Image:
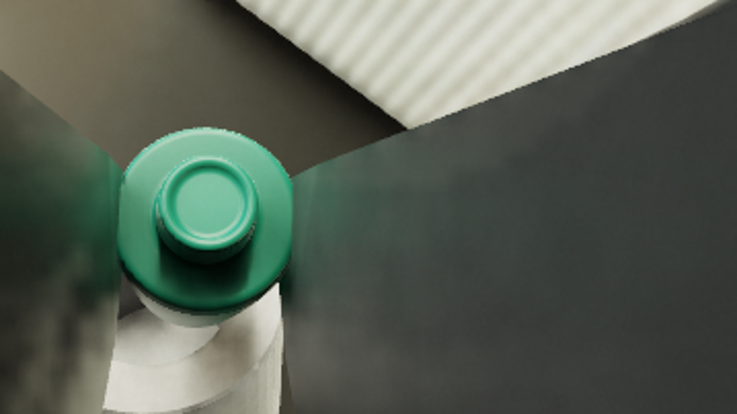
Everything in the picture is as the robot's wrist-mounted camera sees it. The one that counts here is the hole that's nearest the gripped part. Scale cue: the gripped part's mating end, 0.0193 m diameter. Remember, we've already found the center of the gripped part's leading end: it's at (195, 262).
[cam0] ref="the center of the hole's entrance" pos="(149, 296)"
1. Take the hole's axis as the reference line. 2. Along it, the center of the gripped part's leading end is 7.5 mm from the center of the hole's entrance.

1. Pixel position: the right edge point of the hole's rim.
(229, 285)
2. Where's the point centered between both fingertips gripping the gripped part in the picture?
(196, 211)
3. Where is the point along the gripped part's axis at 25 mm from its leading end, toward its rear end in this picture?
(202, 210)
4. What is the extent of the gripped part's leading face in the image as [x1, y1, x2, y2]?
[129, 198, 261, 328]
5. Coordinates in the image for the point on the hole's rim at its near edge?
(157, 364)
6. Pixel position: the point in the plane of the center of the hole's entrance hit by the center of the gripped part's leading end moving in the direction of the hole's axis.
(198, 296)
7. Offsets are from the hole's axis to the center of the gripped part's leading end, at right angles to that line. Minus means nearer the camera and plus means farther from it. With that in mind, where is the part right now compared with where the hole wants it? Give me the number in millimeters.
-1.1 mm
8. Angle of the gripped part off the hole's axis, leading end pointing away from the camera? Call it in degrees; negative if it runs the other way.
26
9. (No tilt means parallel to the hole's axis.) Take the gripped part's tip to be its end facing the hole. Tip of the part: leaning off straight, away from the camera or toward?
Away
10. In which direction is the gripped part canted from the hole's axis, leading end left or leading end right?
Left
